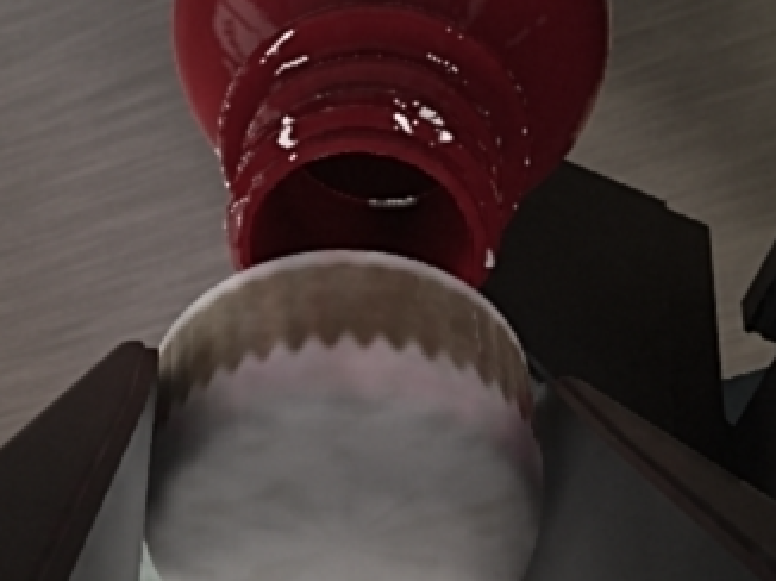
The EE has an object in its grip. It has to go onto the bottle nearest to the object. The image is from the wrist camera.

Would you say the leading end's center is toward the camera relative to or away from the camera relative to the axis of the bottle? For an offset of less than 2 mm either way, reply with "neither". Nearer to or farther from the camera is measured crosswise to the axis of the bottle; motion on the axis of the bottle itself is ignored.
Toward

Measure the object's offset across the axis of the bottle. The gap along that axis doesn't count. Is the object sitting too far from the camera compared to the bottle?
No

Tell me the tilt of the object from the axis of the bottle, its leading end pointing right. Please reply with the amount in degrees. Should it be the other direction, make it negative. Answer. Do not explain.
-7

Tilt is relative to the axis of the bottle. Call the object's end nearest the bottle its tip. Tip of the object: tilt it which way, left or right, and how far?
7° to the right

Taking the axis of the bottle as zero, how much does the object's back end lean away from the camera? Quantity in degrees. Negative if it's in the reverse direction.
4

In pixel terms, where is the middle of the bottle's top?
(361, 251)

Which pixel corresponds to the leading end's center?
(339, 400)

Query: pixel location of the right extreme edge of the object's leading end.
(526, 410)

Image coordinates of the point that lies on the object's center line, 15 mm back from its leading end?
(345, 540)

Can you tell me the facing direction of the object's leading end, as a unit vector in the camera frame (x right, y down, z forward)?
[-0.03, -0.63, 0.78]

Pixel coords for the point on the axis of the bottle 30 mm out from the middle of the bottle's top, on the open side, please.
(333, 448)

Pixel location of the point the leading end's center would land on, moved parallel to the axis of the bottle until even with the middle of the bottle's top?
(364, 214)

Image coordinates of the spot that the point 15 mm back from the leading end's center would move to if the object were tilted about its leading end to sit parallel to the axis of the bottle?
(321, 527)

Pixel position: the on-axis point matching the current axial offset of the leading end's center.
(334, 440)
